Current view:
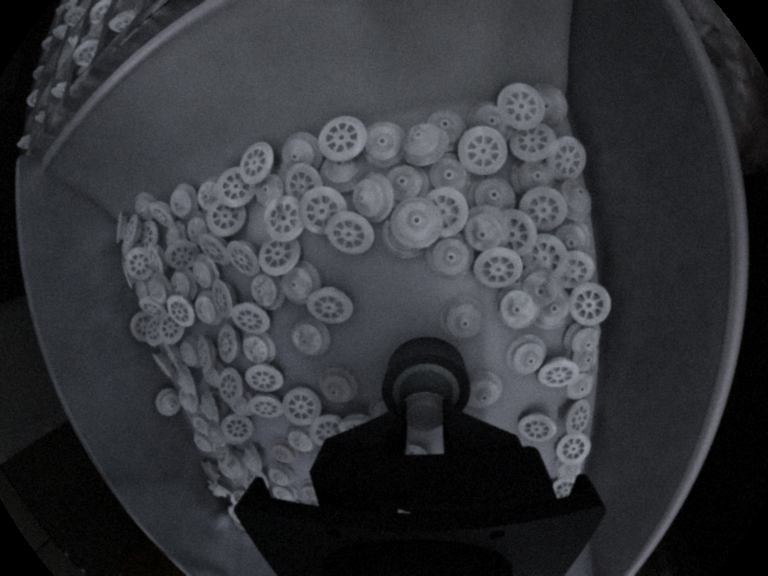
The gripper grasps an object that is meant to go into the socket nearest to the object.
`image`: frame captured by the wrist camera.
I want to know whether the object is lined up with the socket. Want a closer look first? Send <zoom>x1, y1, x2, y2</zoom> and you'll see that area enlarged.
<zoom>370, 350, 470, 450</zoom>
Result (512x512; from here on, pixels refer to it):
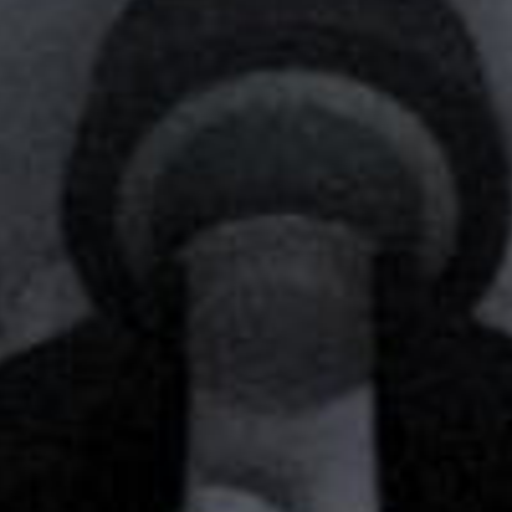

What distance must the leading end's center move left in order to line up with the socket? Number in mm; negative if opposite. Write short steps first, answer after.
Leading end at [281, 306], socket at [286, 222]
Gap along the axis ≈ 7.0 mm
Pushed straight in, it lands at [282, 272]
Its miss has a component of 3.9 px left
Scale that way ≈ 8.78 px/mm
Offset = 3.9 / 8.78 = 0.4 mm
Answer: -0.4

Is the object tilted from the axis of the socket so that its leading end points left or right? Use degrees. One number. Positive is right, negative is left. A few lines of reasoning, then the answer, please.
Leading end at [281, 306]
10 mm back along its center line: [280, 367]
If it were straight, that would be at [279, 358]
The difference has a component of 0.3 px right
At about 9.49 px/mm, that's 0.3 / 9.49 = 0.0 mm
Its tail end leans asin(0.0 / 10) = 0° that way
Answer: 0

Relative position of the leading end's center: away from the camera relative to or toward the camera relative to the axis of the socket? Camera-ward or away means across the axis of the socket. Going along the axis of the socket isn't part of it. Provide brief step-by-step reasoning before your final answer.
Leading end at [281, 306], socket at [286, 222]
Gap along the axis ≈ 7.0 mm
Pushed straight in, it lands at [282, 272]
Its miss has a component of 50.1 px away from the camera
Scale that way ≈ 7.29 px/mm
Offset = 50.1 / 7.29 = 6.9 mm
Answer: away

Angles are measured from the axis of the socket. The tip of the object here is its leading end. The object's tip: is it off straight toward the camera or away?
Toward, by 8°.

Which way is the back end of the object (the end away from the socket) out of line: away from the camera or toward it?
Away from the camera
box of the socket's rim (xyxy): [149, 101, 424, 333]
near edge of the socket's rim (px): [288, 101]
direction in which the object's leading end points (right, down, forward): [0.12, -0.32, 0.94]
